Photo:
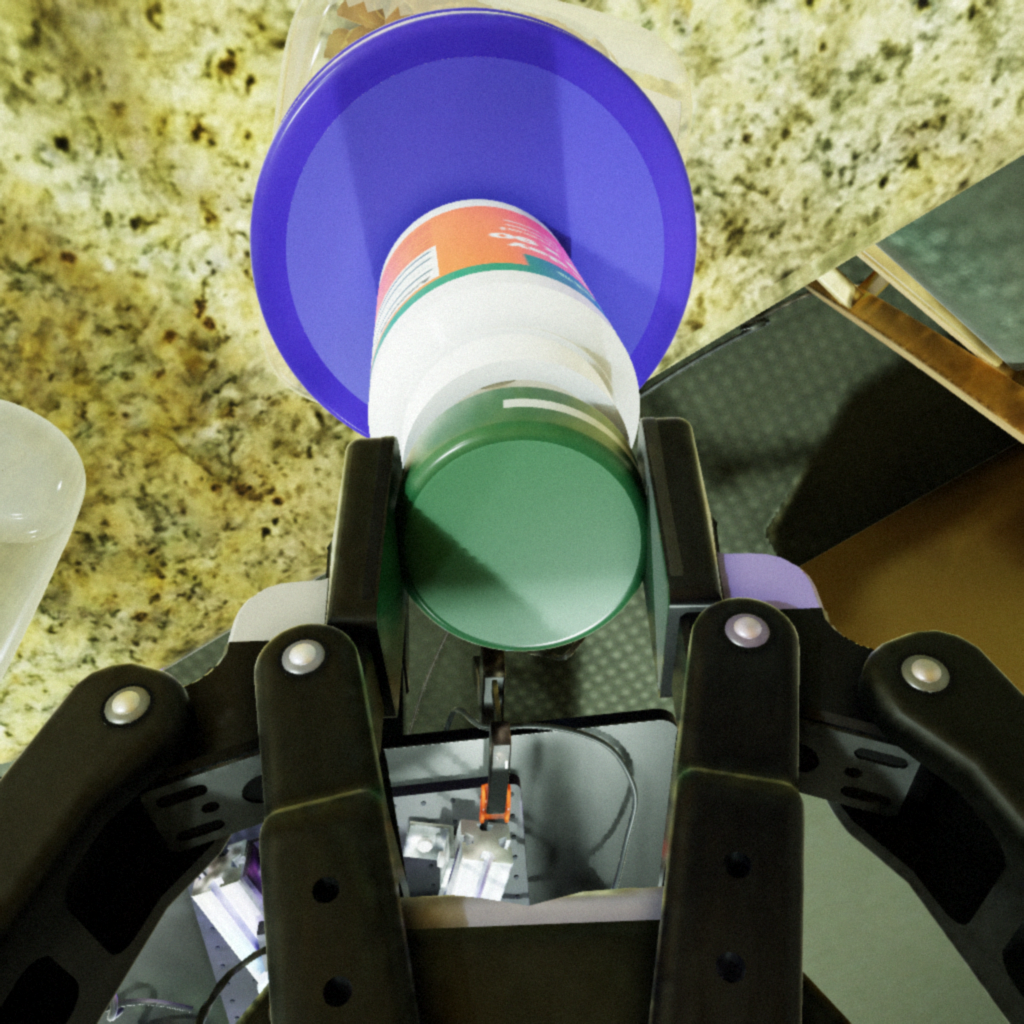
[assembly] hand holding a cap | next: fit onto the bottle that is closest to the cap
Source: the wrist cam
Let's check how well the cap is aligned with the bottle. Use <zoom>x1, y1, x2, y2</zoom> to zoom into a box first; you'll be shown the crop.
<zoom>340, 320, 770, 750</zoom>
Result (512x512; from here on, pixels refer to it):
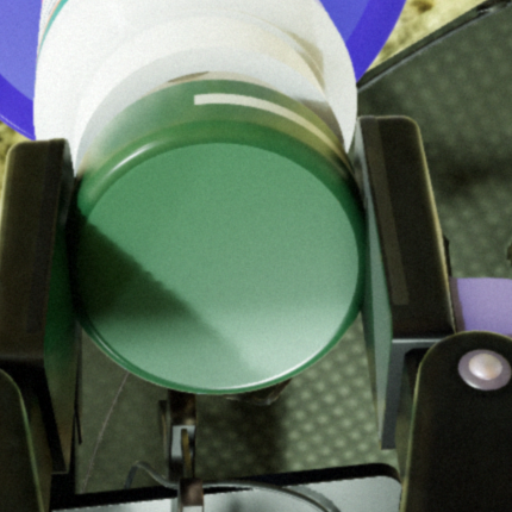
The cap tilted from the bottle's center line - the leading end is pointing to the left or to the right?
Right
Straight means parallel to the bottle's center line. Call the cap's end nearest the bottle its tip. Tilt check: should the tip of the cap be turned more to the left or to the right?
left
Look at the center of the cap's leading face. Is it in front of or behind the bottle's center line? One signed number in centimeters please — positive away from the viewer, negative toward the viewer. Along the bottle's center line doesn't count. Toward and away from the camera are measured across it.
0.2
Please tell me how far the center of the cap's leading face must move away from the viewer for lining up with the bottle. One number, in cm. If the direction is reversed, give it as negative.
-0.2
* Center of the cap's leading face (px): x=215, y=214
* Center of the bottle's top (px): x=211, y=177
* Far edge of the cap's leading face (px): x=243, y=333
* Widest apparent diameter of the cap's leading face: 288 px
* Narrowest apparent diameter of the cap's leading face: 256 px
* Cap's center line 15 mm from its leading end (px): x=217, y=271
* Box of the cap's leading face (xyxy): [70, 78, 358, 336]
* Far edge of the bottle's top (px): x=238, y=292
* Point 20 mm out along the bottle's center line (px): x=228, y=247
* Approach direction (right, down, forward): [-0.10, -0.46, 0.88]
